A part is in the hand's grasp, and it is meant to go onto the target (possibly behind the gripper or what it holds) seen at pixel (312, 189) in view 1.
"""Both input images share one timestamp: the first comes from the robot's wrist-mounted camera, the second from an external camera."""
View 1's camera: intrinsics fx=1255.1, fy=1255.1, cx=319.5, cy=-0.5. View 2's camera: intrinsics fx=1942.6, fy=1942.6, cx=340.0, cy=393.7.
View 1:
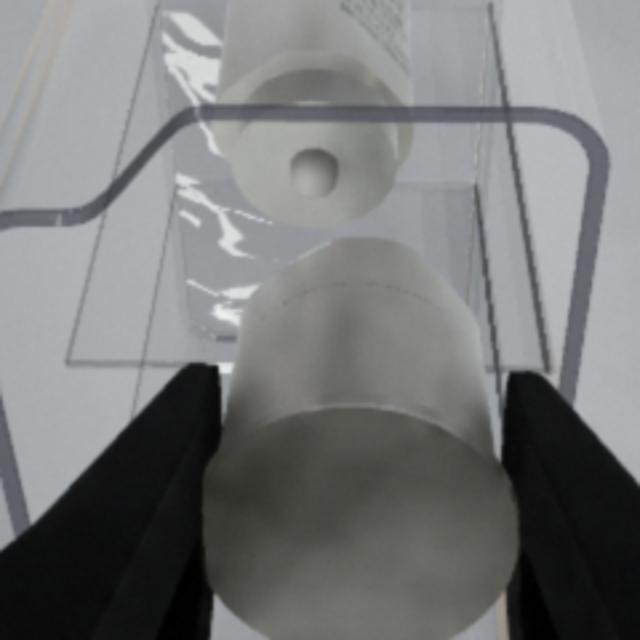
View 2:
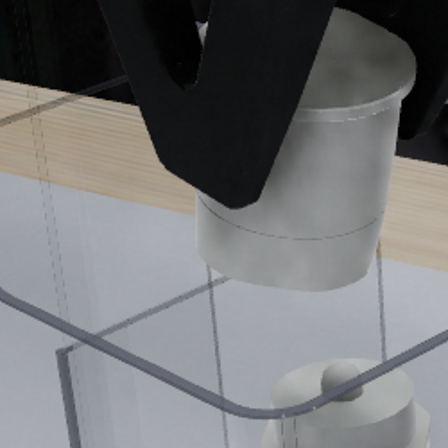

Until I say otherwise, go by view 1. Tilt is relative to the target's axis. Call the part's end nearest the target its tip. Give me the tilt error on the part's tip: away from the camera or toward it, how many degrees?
Away from the camera, 12°
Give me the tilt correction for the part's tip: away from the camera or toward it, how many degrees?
Toward the camera, 12°
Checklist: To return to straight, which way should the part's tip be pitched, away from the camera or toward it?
The tip should be pitched 12° toward the camera.
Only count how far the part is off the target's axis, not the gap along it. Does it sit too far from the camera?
Yes.
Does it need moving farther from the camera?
No.
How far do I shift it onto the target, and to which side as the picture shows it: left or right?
5.4 mm to the left
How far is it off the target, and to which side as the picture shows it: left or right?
5.4 mm to the right
